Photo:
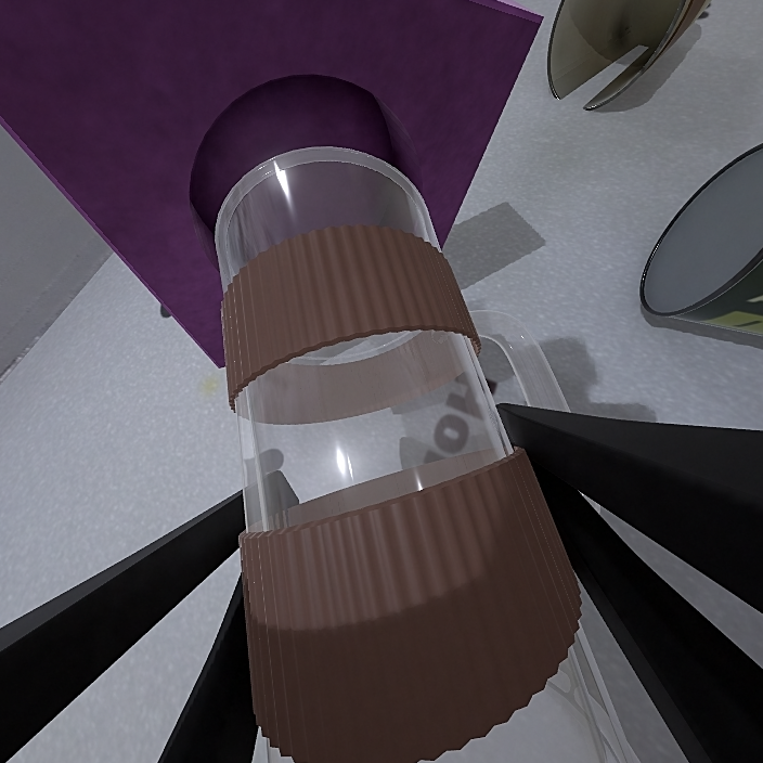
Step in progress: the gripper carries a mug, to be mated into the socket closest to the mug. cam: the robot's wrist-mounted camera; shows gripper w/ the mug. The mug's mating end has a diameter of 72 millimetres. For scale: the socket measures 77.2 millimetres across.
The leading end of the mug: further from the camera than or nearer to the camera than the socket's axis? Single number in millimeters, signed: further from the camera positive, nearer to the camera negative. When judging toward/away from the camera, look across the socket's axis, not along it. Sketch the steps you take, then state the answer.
Leading end at (336, 263), socket at (327, 235)
Gap along the axis ≈ 8.6 mm
Pushed straight in, it lands at (328, 248)
Its miss has a component of 11.5 px further from the camera
Scale that way ≈ 2.38 px/mm
Offset = 11.5 / 2.38 = 4.8 mm
Final answer: 4.8
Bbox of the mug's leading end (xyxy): [216, 144, 430, 320]
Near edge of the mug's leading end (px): (276, 152)
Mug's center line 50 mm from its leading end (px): (367, 391)
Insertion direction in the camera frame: [-0.44, -0.83, 0.34]
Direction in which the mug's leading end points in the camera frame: [-0.26, -0.90, 0.34]
